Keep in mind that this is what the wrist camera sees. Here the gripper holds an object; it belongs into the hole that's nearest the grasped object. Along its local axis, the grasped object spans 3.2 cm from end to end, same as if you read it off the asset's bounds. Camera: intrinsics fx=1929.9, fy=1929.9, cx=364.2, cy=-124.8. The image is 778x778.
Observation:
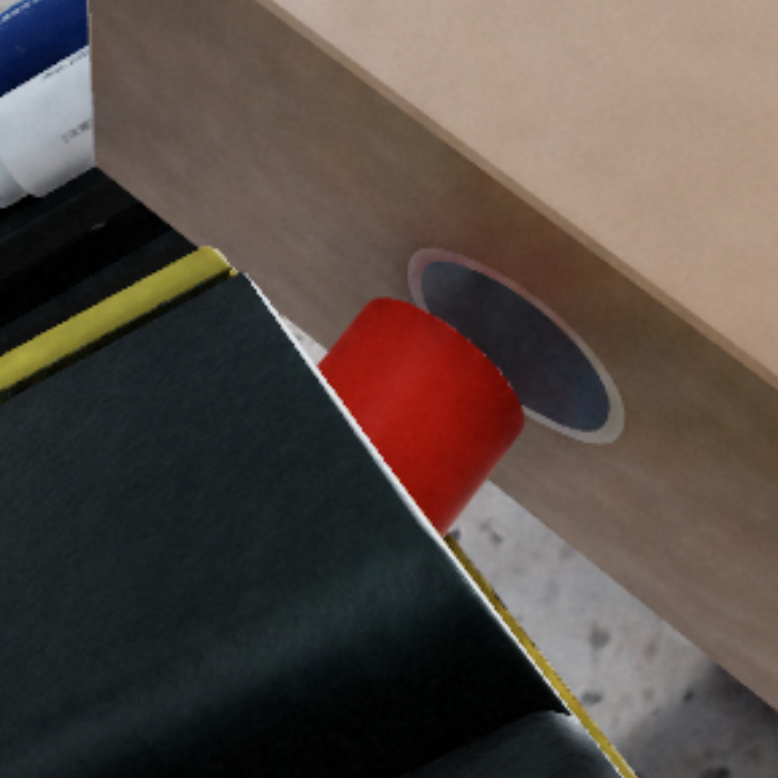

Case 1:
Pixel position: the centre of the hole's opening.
(513, 347)
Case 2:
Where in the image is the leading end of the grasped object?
(444, 366)
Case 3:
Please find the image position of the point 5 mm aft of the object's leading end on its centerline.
(406, 414)
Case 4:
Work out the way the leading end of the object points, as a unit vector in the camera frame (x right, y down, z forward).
[0.60, -0.62, 0.50]
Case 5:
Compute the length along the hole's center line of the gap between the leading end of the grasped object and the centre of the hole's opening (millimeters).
3.8
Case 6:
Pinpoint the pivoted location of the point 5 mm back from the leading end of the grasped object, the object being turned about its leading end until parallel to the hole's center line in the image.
(405, 414)
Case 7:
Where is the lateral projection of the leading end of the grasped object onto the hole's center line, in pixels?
(484, 383)
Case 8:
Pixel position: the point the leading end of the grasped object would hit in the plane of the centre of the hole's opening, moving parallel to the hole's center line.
(472, 330)
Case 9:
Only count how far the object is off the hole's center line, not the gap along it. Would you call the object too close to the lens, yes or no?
No
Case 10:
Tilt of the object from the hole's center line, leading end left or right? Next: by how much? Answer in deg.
0.8 degrees left
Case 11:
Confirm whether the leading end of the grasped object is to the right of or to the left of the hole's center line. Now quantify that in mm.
3.3 mm left
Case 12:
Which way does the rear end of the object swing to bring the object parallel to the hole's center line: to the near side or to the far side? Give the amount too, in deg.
0.6 degrees to the far side
